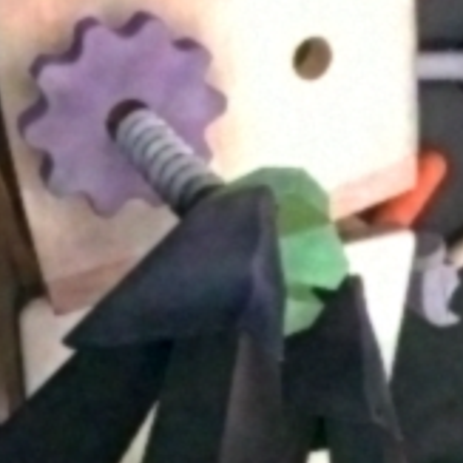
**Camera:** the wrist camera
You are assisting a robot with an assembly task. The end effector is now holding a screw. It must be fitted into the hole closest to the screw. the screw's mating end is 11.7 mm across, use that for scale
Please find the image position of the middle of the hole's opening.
(129, 122)
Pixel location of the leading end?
(136, 128)
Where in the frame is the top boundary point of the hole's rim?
(128, 99)
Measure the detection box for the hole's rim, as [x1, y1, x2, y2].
[106, 99, 152, 145]
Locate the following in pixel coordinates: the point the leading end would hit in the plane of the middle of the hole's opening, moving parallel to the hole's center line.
(113, 103)
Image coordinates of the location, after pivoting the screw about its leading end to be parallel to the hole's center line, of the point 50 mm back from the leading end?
(236, 231)
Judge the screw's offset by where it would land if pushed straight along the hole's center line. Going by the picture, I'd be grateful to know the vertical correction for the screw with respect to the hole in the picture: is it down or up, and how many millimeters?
Down, 6 mm
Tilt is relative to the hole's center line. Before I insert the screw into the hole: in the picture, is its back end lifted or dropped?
Dropped
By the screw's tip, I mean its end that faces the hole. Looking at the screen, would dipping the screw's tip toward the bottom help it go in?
Yes
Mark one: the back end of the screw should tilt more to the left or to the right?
left
